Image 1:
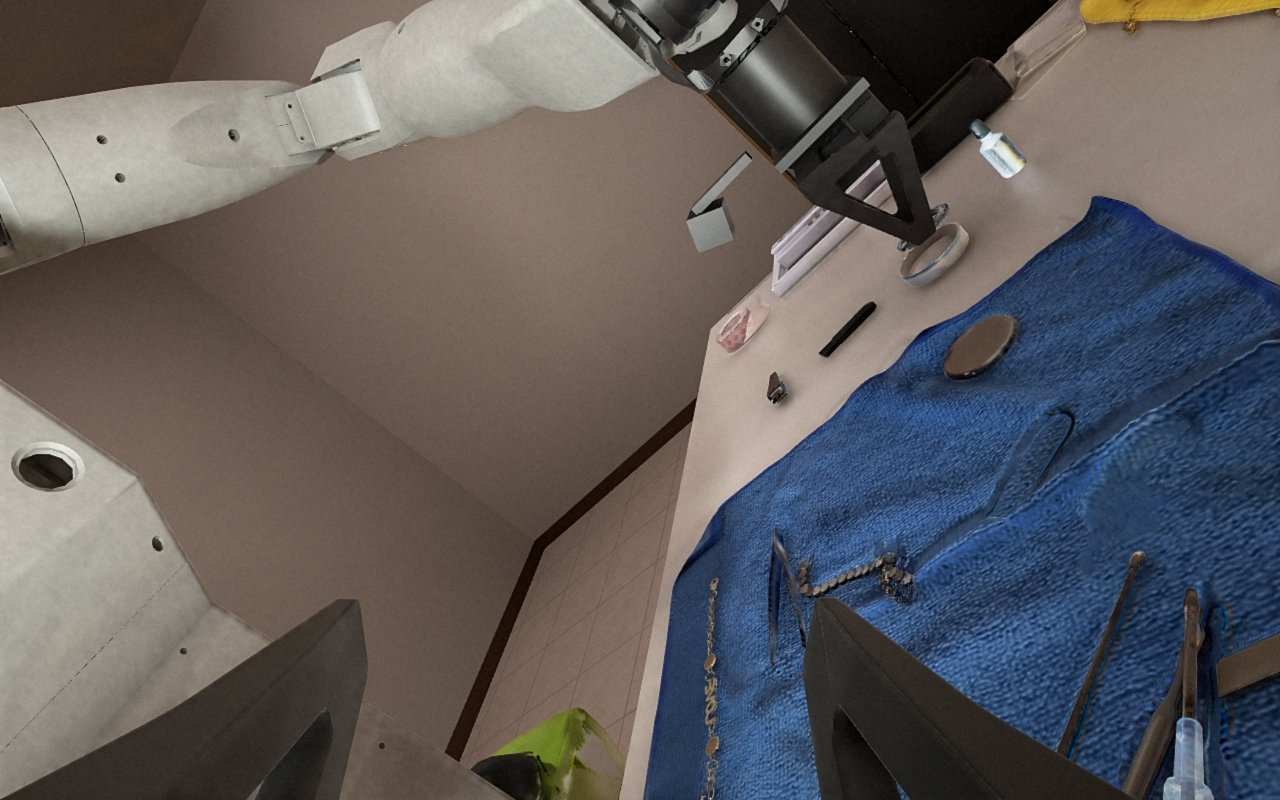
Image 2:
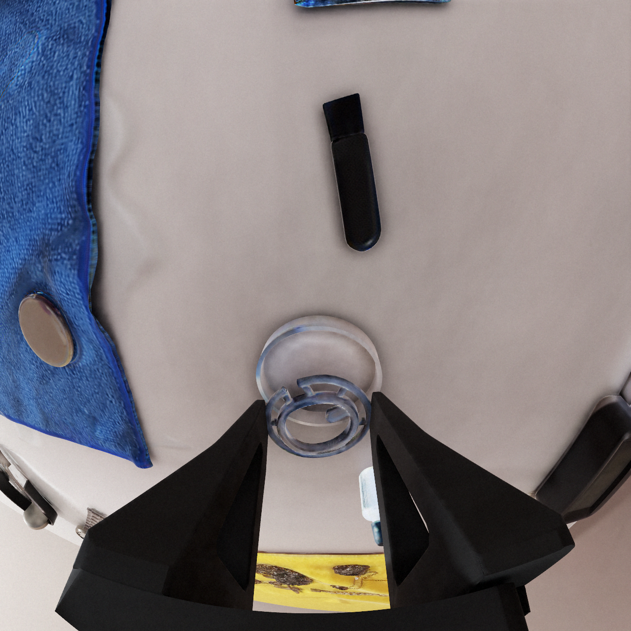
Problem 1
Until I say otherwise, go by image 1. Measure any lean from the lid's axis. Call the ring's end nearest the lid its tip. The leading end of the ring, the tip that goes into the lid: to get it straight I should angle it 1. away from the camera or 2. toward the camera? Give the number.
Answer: 1
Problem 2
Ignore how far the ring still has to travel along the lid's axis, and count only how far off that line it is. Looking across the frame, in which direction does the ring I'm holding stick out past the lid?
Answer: To the right.
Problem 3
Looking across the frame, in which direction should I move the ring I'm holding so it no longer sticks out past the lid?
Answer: To the left.
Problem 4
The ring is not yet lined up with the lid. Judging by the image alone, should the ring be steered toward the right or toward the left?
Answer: Toward the left
